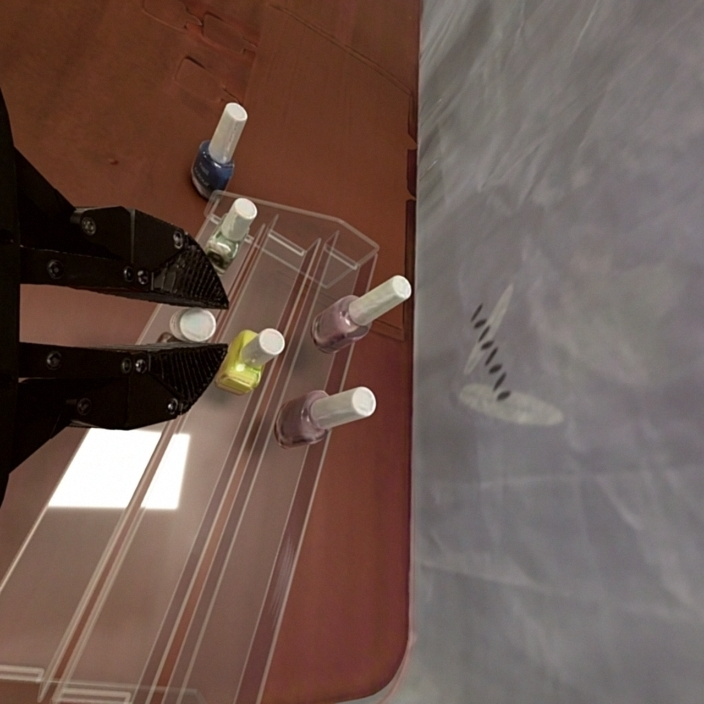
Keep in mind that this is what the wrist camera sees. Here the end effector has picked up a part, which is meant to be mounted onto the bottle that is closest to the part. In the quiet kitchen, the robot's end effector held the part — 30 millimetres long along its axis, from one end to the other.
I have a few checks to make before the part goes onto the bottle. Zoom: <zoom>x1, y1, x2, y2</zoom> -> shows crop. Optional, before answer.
<zoom>120, 270, 250, 400</zoom>
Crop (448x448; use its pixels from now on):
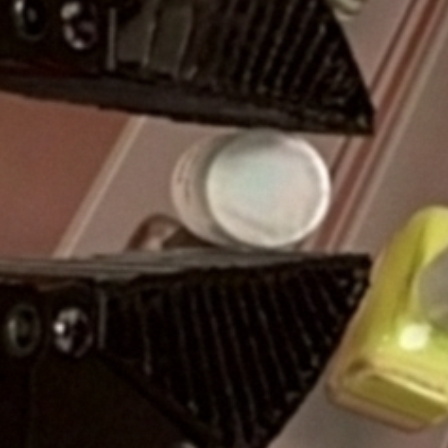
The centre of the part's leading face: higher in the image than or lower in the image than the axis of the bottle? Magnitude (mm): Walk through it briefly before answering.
Lower end at (231, 189), bottle at (200, 258)
Gap along the axis ≈ 23.6 mm
Pushed straight on, it lands at (199, 238)
Its miss has a component of 20.2 px toward the top of the picture
Scale that way ≈ 5.91 px/mm
Offset = 20.2 / 5.91 = 3.4 mm
Answer: Higher, 3.4 mm
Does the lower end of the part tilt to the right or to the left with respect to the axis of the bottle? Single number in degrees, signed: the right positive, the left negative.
0
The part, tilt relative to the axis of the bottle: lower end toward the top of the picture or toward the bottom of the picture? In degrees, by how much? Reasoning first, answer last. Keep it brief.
Lower end at (231, 189)
30 mm back along its center line: (268, 189)
If it were straight, that would be at (281, 113)
The difference has a component of 71.9 px toward the bottom of the picture
At about 7.16 px/mm, that's 71.9 / 7.16 = 10.0 mm
Its upper end leans asin(10.0 / 30) = 19° that way, so its lower end points toward the top of the picture
Answer: Up, 19°
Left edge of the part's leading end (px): (172, 177)
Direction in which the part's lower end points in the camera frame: [-0.52, -0.06, 0.85]
